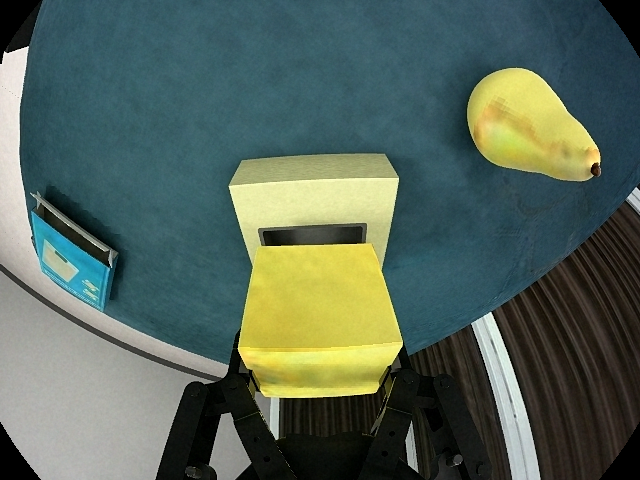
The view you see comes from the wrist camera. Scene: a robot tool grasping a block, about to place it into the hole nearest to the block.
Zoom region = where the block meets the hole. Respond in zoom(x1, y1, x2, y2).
zoom(180, 140, 460, 420)
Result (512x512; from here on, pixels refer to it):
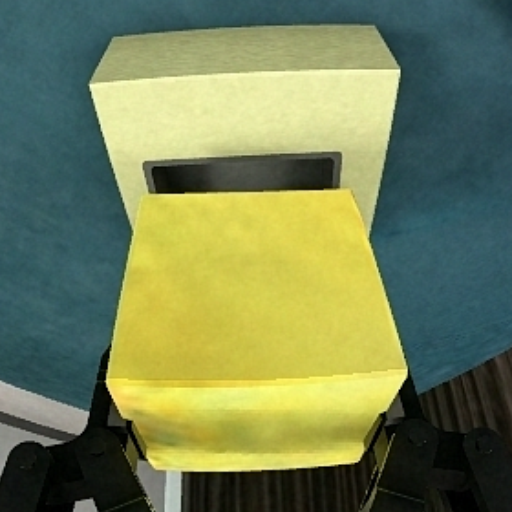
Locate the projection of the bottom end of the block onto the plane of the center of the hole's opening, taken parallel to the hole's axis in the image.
(247,205)
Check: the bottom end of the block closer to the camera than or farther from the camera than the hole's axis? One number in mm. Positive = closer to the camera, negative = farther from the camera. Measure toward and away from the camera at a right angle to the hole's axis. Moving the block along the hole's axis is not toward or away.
11.8
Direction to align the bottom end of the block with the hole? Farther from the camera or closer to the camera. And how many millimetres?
farther, 11.8 mm
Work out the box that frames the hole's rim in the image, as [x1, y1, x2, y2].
[149, 157, 336, 275]
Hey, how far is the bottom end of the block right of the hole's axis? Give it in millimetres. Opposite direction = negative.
0.6
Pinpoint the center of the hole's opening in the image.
(246,224)
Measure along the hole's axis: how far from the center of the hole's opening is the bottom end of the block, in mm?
28.8 mm
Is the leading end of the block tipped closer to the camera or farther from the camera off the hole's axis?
farther
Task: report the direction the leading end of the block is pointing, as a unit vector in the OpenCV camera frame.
[-0.04, -0.62, 0.78]
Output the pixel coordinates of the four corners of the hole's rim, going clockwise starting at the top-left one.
(149,166), (336,157), (322,268), (177,275)
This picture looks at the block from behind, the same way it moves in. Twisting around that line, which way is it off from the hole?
Clockwise.
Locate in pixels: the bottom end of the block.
(249,260)
